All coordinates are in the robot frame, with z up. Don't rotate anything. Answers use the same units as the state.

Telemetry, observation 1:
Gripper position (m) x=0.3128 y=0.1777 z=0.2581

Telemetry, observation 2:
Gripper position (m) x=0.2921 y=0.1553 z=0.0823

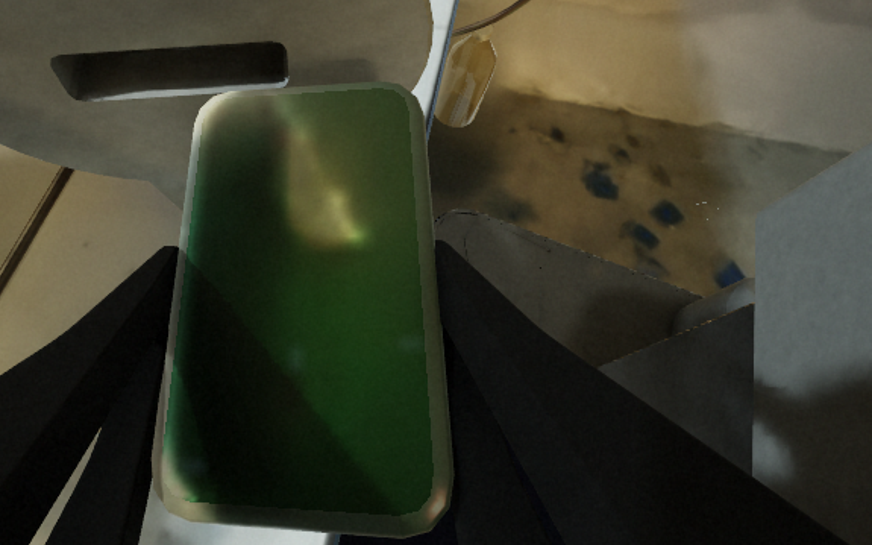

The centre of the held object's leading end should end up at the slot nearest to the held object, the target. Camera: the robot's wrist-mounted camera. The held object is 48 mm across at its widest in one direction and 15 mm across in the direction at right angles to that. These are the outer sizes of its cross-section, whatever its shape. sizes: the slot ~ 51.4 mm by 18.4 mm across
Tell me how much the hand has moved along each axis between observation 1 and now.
x=-0.0207 y=-0.0224 z=-0.1758
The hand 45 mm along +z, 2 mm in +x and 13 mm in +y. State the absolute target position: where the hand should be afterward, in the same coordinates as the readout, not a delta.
x=0.2941 y=0.1683 z=0.1273
